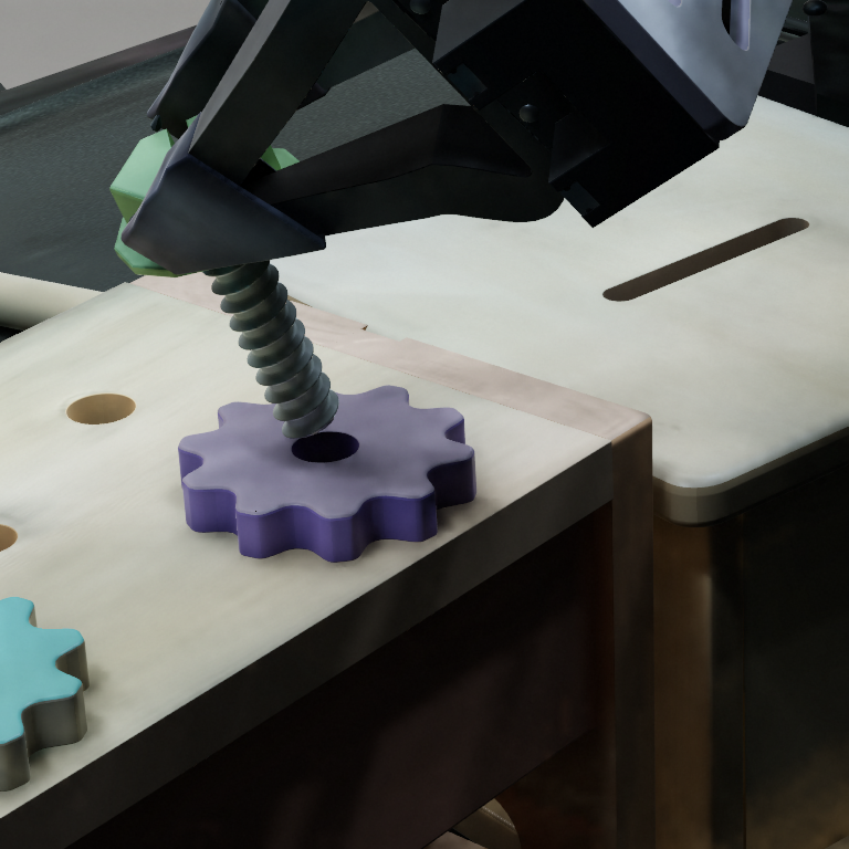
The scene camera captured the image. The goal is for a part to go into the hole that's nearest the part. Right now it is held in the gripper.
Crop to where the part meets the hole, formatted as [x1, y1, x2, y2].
[110, 200, 460, 550]
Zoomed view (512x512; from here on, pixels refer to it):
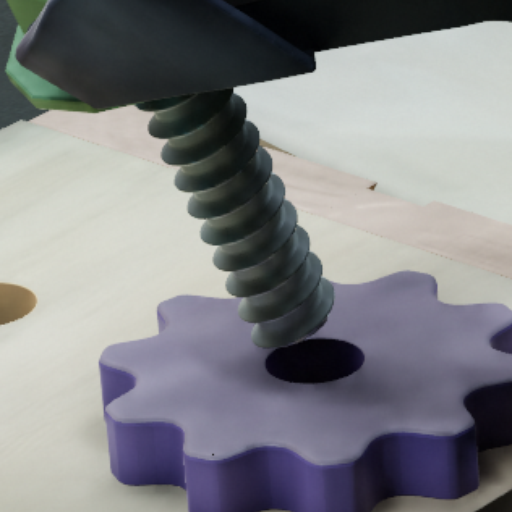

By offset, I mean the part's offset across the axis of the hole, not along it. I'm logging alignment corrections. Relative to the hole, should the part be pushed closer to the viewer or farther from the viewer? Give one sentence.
It should be pushed closer to the viewer.

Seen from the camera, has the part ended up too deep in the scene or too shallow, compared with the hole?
Too deep

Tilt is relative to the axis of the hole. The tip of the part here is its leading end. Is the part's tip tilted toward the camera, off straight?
No.

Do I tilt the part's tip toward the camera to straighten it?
Yes.

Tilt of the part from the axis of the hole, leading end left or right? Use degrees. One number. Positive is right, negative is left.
18

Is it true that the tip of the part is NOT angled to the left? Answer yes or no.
yes
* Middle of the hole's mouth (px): [314, 360]
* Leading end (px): [294, 327]
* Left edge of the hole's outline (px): [264, 363]
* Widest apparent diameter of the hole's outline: 99 px
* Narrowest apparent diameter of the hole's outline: 44 px
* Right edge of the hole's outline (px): [364, 356]
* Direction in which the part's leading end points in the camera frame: [0.35, 0.77, 0.54]
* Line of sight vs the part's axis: 58°
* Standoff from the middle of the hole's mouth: 4.0 mm
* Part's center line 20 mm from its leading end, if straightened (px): [282, 177]
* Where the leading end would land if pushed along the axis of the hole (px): [296, 356]
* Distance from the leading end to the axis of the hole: 2.5 mm
